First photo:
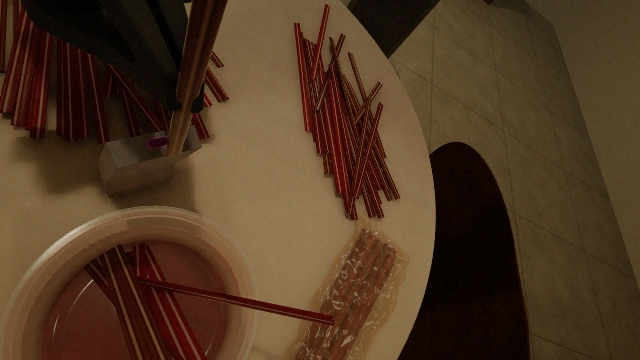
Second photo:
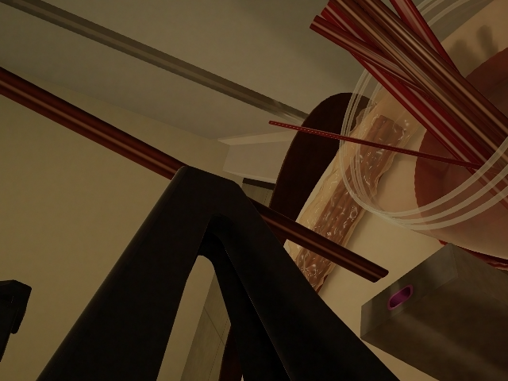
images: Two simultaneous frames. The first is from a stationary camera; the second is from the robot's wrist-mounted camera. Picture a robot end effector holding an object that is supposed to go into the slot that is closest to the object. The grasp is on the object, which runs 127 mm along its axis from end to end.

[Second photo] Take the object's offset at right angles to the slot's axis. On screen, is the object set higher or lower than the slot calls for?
higher
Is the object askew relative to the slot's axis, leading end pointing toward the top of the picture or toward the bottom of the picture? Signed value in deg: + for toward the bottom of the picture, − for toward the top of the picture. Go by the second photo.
-1.5
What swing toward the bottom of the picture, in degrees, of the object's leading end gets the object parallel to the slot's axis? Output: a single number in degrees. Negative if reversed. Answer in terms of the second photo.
1.5
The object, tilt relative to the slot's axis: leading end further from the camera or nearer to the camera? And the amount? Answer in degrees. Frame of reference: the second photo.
11.0° further
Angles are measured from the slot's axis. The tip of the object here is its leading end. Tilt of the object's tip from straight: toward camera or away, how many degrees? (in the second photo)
Away, 11.0°
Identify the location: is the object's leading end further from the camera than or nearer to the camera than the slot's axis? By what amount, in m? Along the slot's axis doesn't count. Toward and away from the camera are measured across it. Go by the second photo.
0.0067 m further
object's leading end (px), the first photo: (173, 153)
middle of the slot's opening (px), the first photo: (158, 142)
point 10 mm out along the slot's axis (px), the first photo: (163, 137)
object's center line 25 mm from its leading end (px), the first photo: (178, 132)
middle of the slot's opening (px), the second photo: (399, 297)
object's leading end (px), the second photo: (380, 276)
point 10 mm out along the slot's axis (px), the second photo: (366, 279)
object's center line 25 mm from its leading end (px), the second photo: (306, 238)
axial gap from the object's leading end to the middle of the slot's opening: 0.0037 m
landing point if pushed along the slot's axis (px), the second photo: (391, 282)
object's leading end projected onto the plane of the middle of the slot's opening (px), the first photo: (171, 155)
